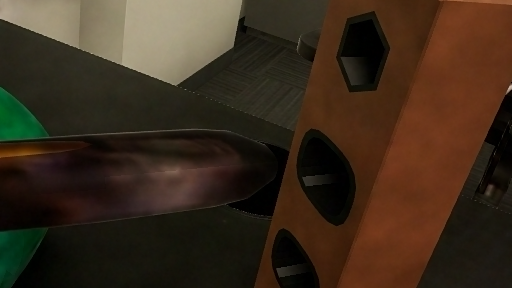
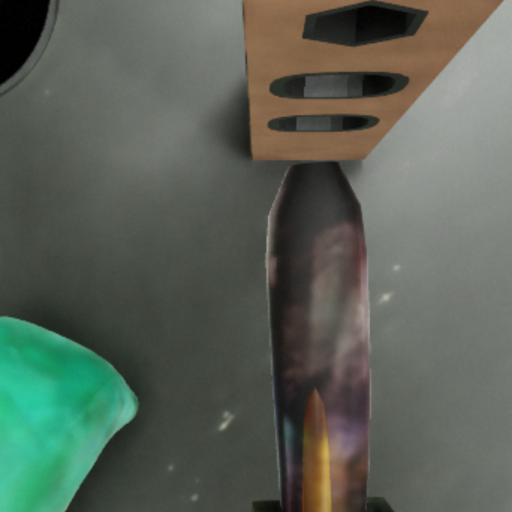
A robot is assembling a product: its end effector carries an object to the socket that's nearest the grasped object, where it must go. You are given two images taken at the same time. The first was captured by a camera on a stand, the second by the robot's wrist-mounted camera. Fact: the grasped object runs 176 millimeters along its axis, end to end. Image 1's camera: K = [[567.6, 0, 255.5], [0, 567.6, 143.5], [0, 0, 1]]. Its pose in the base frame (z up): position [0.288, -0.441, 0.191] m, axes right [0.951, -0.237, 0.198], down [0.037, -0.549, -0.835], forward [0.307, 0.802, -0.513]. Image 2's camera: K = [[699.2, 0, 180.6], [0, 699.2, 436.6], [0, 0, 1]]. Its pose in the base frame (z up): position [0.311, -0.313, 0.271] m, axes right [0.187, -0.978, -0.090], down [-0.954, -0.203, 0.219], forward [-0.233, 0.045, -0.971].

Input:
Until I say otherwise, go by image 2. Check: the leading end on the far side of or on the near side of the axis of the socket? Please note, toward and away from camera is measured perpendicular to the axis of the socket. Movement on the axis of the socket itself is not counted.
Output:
Near side
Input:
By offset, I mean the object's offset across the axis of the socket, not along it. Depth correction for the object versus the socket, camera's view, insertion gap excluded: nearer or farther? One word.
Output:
farther
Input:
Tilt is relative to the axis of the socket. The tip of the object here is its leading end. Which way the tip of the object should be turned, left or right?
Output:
It should be turned to the right.
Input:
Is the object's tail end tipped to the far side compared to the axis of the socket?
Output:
No
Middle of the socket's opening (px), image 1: [323, 176]
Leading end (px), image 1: [267, 161]
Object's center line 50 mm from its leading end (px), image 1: [77, 174]
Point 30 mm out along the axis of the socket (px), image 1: [224, 186]
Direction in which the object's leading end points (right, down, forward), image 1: [0.86, -0.04, 0.51]
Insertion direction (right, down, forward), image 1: [0.89, -0.06, 0.45]
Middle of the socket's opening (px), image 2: [337, 86]
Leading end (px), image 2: [313, 165]
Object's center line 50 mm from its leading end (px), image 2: [314, 396]
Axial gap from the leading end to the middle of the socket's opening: 0.016 m
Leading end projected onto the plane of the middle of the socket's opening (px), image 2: [317, 82]
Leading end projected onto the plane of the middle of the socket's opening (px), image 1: [318, 157]
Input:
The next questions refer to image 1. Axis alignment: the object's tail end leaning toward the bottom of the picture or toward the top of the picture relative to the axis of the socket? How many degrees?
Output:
Up, 1 degree
